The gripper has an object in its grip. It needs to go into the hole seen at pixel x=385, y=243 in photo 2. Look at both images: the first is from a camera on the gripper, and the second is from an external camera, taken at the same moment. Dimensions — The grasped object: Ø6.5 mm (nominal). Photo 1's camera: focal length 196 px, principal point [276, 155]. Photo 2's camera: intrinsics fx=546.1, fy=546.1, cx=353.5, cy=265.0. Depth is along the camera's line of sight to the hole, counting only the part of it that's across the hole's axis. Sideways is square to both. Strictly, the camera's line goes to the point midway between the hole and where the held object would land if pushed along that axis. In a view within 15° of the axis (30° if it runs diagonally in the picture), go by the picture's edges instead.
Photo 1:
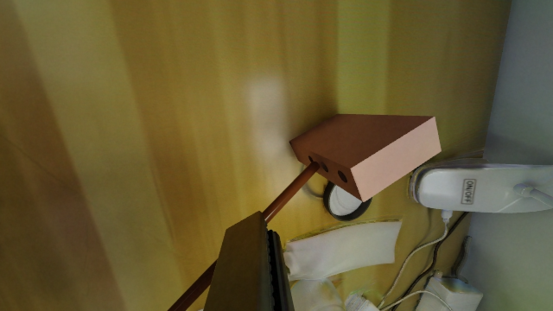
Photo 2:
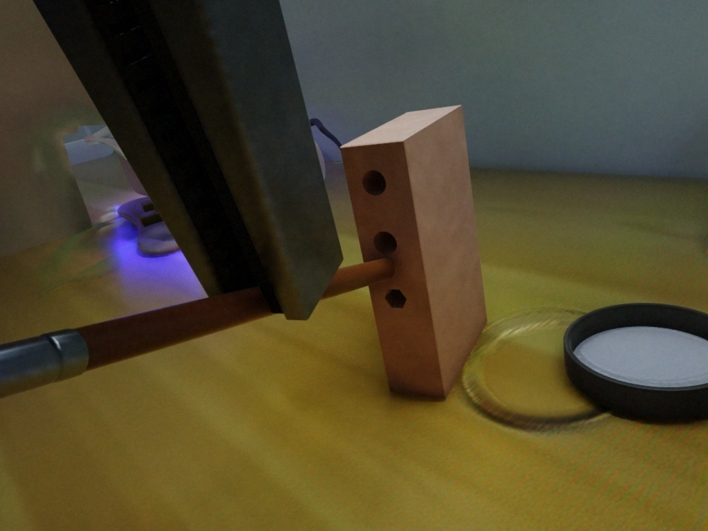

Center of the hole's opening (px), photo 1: [324, 167]
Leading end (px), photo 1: [316, 164]
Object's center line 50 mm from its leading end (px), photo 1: [262, 220]
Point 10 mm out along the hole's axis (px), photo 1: [311, 175]
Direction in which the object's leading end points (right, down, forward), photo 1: [0.68, -0.61, 0.41]
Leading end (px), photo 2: [386, 268]
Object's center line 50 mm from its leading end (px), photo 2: [304, 290]
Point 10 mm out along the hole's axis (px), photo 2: [370, 256]
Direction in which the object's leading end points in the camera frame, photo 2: [0.42, -0.09, 0.90]
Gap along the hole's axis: 1.5 mm
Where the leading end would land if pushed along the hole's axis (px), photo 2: [388, 266]
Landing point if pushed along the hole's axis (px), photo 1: [318, 163]
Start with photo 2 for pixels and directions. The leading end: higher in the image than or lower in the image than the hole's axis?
Lower
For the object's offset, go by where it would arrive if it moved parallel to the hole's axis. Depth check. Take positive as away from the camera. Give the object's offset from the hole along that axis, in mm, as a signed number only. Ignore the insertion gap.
+5.4
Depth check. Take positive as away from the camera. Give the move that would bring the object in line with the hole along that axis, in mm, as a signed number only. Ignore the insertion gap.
-5.4
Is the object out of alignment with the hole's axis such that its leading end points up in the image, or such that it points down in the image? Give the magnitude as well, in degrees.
Down, 11.7°
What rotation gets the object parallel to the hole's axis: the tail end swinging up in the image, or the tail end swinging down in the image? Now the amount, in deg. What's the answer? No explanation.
Down, 11.7°
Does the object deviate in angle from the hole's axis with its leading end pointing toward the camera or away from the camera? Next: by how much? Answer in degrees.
Away, 16.3°
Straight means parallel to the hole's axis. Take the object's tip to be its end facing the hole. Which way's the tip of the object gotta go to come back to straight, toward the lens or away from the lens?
Toward
